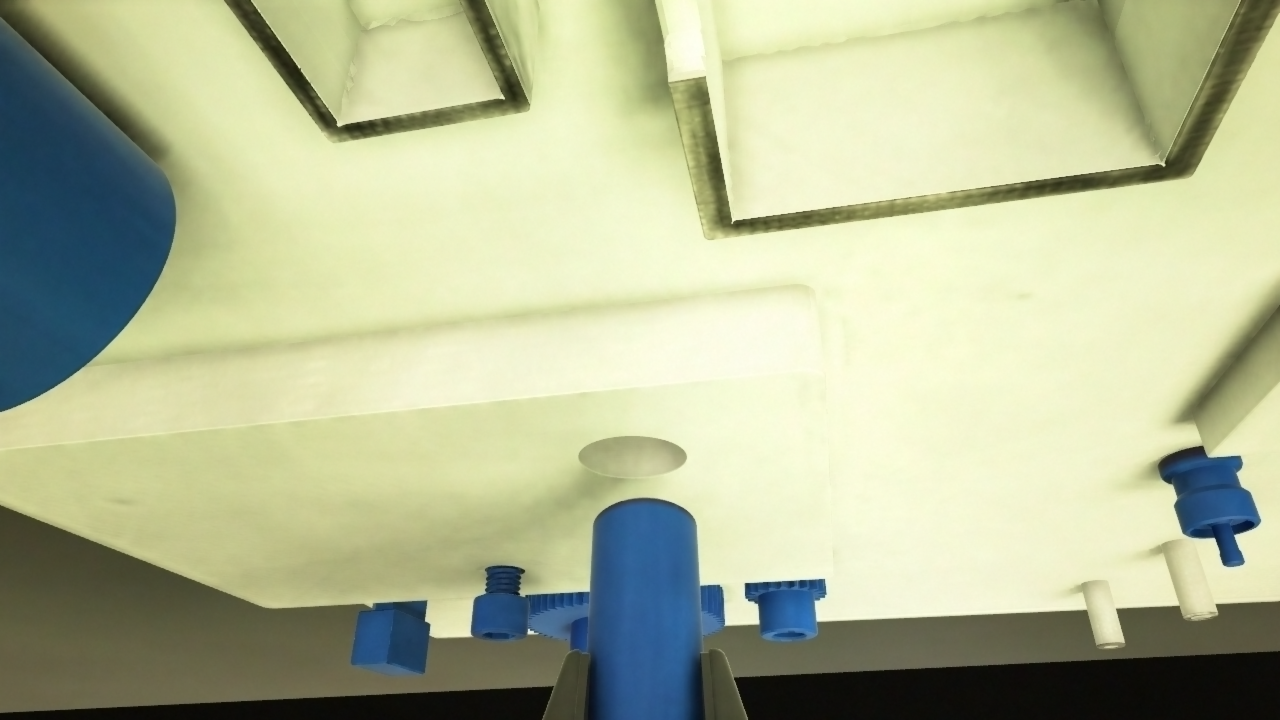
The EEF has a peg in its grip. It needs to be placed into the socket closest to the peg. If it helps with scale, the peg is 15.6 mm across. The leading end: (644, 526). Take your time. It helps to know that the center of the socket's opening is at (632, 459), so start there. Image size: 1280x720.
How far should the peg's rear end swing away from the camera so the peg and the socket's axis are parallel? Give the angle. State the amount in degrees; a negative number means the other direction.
16
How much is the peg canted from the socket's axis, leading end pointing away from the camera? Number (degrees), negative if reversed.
16
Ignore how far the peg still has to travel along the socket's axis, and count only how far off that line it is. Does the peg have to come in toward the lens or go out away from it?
out
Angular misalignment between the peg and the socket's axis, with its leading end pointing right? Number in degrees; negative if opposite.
0
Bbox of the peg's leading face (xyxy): [593, 495, 696, 554]
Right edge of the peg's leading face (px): (696, 526)
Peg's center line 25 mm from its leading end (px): (645, 689)
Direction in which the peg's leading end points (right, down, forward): [0.00, -0.71, 0.71]
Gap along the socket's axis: 12.1 mm
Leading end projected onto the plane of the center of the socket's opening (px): (644, 451)
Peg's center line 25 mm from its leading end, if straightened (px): (645, 703)
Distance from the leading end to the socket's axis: 3.6 mm
